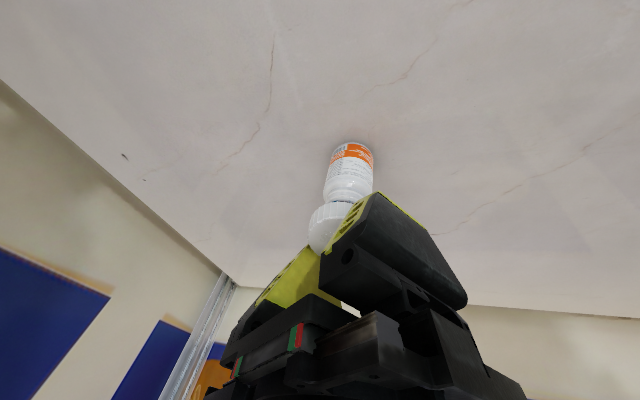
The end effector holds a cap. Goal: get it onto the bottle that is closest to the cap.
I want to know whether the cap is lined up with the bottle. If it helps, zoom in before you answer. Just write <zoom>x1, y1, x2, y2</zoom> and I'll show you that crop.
<zoom>290, 120, 430, 260</zoom>
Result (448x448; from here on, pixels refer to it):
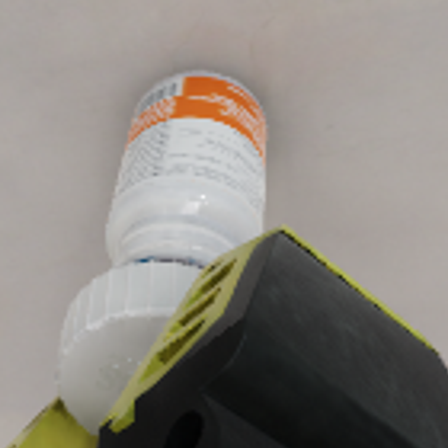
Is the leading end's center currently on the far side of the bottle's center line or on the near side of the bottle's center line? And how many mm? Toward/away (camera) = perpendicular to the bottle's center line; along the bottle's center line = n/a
Near side, 21.2 mm
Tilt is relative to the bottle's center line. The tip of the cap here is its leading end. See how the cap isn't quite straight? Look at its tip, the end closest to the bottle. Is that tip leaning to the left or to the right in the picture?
Left
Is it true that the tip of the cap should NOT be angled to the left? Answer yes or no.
yes
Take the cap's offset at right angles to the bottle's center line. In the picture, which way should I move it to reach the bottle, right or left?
right
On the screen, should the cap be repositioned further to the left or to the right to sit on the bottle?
It should be repositioned further to the right.
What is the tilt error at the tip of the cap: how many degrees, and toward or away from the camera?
11.3° away from the camera
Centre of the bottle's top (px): [174, 304]
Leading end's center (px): [160, 337]
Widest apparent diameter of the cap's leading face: 195 px
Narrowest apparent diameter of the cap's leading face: 144 px
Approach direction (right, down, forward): [0.18, -0.73, 0.66]
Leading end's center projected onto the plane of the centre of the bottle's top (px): [173, 248]
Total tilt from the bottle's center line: 12.1°
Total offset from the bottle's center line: 21.3 mm
